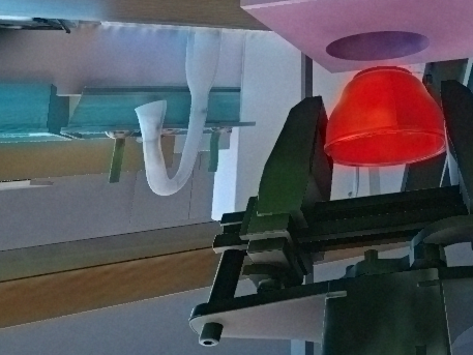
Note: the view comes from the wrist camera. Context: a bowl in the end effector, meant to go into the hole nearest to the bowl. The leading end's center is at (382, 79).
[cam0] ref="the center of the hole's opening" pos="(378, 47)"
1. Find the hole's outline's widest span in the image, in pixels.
105
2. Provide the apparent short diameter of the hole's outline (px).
29
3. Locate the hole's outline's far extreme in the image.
(379, 60)
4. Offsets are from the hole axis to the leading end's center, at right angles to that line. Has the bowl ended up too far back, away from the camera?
No
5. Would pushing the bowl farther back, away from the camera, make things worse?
No
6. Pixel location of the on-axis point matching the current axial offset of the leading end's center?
(381, 81)
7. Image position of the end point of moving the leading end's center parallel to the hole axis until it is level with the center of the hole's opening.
(380, 45)
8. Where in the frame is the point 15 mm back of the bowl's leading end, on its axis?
(385, 115)
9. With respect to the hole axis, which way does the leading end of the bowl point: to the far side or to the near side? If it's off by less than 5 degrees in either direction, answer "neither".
Far side
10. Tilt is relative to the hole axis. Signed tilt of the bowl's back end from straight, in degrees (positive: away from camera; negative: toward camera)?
-12.8°
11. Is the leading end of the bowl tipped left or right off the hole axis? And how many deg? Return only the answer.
0.1 degrees right
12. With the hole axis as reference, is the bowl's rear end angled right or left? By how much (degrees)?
0.1 degrees left
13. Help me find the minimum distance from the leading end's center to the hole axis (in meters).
0.0034
